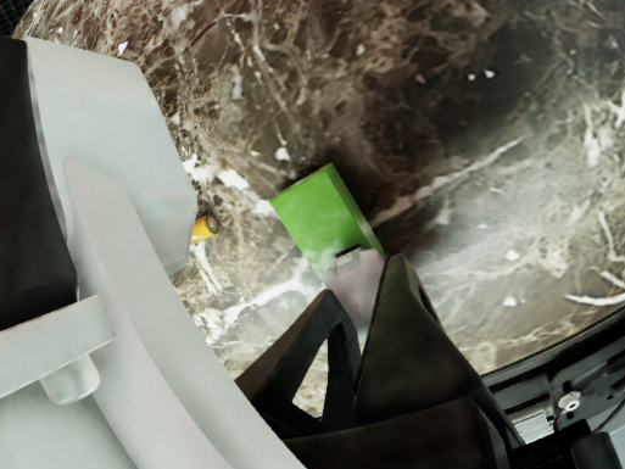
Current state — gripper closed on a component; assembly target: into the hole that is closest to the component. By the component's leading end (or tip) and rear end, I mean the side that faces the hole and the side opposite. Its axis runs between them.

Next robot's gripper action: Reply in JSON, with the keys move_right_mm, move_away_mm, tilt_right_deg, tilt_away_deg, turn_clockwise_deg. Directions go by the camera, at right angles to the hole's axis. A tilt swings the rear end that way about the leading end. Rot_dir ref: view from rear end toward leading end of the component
{"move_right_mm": -0.2, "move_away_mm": 3.0, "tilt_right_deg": 0, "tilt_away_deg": 1, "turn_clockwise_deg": 0}
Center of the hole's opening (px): x=349, y=253
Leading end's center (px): x=350, y=253
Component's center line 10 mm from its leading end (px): x=346, y=265
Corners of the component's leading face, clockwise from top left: x=337, y=257, x=360, y=246, x=363, y=250, x=340, y=261
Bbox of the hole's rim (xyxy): [335, 243, 364, 263]
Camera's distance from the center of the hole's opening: 14.1 cm
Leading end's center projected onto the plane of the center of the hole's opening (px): x=352, y=247
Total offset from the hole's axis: 3.0 mm
